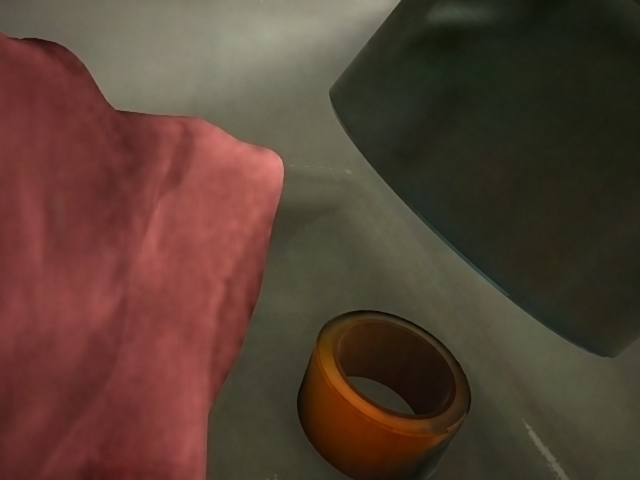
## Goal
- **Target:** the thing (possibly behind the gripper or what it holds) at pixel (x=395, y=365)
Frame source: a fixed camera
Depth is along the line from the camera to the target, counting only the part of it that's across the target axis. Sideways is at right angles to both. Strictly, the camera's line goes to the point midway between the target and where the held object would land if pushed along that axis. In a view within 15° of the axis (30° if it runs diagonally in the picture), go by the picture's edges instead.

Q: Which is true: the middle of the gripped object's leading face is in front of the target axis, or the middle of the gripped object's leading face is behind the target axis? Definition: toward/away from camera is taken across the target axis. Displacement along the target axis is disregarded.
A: in front
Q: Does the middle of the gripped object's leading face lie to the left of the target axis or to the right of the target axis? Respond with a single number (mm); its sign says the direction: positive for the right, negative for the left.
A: 1.9
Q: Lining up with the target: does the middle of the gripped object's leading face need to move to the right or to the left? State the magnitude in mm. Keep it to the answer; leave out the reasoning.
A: 1.9 mm left
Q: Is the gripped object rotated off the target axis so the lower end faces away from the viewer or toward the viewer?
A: toward
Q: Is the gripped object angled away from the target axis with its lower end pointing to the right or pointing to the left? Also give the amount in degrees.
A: 20 deg left
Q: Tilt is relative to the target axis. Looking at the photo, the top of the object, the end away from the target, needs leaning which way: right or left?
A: left
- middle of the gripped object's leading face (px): (473, 213)
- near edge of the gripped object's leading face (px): (473, 272)
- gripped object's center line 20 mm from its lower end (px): (538, 147)
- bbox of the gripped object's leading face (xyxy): [326, 88, 617, 359]
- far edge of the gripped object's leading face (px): (473, 179)
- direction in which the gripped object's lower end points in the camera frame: [-0.63, 0.70, 0.35]
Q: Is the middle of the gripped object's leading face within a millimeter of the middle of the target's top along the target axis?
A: no
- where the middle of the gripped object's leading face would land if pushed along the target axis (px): (397, 377)
